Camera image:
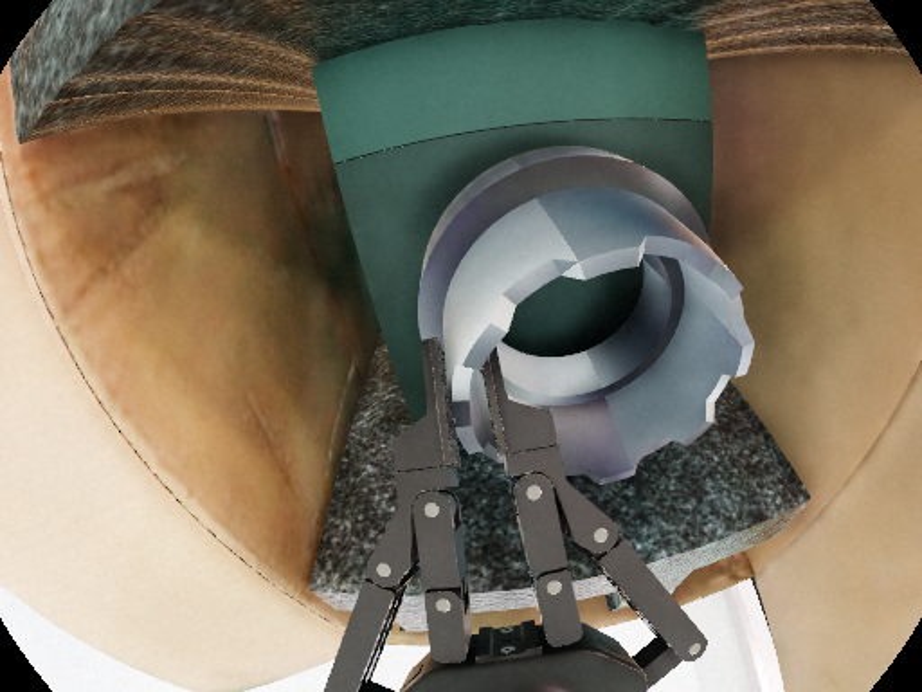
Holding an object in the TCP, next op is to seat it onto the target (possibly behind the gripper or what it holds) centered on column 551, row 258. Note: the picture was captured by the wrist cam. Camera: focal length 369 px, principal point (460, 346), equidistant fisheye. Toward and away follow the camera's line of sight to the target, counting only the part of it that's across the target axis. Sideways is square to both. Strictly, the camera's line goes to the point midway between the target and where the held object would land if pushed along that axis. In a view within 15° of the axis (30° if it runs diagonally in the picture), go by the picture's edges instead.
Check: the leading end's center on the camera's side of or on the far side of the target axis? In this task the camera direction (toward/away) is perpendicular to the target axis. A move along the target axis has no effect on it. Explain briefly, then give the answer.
Leading end at (564, 289), target at (551, 258)
Gap along the axis ≈ 16.8 mm
Pushed straight on, it lands at (555, 274)
Its miss has a component of 15.3 px away from the camera
Scale that way ≈ 2.0 px/mm
Offset = 15.3 / 2.0 = 7.6 mm
=> Far side
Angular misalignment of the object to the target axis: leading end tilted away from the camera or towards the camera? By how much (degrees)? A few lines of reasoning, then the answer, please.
Leading end at (564, 289)
50 mm back along its center line: (603, 368)
If it were straight, that would be at (603, 358)
The difference has a component of 9.2 px away from the camera
At about 2.38 px/mm, that's 9.2 / 2.38 = 3.9 mm
Its rear end leans asin(3.9 / 50) = 4° that way, so its leading end points towards the camera
=> 4° towards
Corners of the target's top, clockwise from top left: (308, 60), (704, 29), (679, 402), (419, 443)
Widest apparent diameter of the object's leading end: 271 px
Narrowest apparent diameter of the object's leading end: 237 px
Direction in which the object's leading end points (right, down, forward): [-0.03, -0.61, 0.79]
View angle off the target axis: 24°
